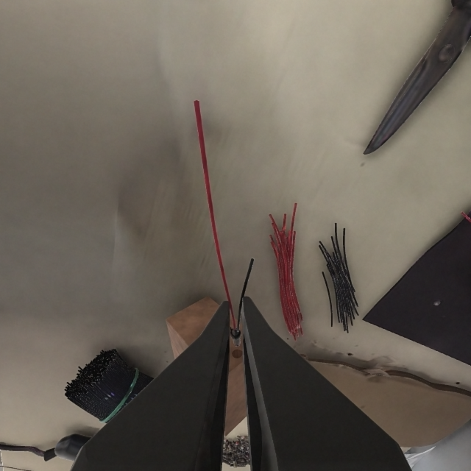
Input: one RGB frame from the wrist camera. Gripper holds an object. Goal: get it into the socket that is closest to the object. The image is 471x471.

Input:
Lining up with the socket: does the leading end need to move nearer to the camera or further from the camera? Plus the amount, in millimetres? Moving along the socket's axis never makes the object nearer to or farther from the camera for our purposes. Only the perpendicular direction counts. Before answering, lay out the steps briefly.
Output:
Leading end at (237, 343), socket at (237, 353)
Gap along the axis ≈ 18.7 mm
Pushed straight in, it lands at (238, 366)
Its miss has a component of 13.0 px nearer to the camera
Scale that way ≈ 1.44 px/mm
Offset = 13.0 / 1.44 = 9.0 mm
So: further, 9.0 mm

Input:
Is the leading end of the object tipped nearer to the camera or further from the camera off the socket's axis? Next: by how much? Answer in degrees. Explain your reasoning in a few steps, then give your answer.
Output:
If it were straight, the object would be seen about 42° from end-on
It's seen about 22° from end-on
Its tail end leans 42 - 22 = 20° nearer to the camera, so its leading end points further from the camera
So: further, 20 degrees

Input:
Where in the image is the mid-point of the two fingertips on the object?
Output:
(235, 309)

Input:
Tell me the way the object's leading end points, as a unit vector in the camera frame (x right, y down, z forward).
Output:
[0.06, 0.71, 0.70]

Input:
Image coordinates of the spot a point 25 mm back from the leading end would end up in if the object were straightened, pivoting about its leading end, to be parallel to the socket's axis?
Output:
(234, 309)

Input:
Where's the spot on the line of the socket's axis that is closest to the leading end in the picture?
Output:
(236, 331)
